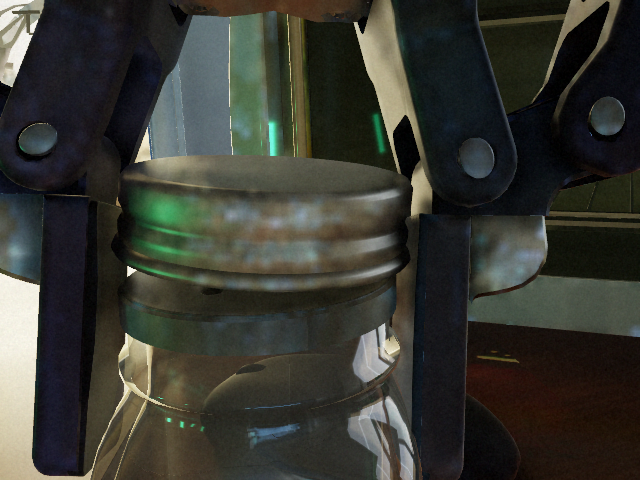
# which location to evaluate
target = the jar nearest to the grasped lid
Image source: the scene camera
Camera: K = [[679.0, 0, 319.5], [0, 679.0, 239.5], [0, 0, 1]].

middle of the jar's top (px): (258, 271)
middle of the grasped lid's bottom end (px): (261, 247)
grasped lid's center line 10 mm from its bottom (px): (262, 183)
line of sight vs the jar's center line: 76°
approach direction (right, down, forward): [0.05, 0.98, 0.20]
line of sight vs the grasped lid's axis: 77°
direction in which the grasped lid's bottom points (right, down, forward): [-0.04, 0.97, 0.22]
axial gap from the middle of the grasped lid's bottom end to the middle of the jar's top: 2.6 mm
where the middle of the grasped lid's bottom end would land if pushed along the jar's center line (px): (262, 263)

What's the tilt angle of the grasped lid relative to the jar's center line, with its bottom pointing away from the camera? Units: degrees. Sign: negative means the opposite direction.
1

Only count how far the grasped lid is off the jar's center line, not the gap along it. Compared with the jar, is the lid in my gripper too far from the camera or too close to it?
It's too far from the camera.

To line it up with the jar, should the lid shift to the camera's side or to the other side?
the camera's side

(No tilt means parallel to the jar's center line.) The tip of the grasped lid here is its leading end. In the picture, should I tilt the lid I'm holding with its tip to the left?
No

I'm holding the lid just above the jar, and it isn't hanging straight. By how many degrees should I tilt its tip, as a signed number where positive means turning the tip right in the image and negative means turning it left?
5°
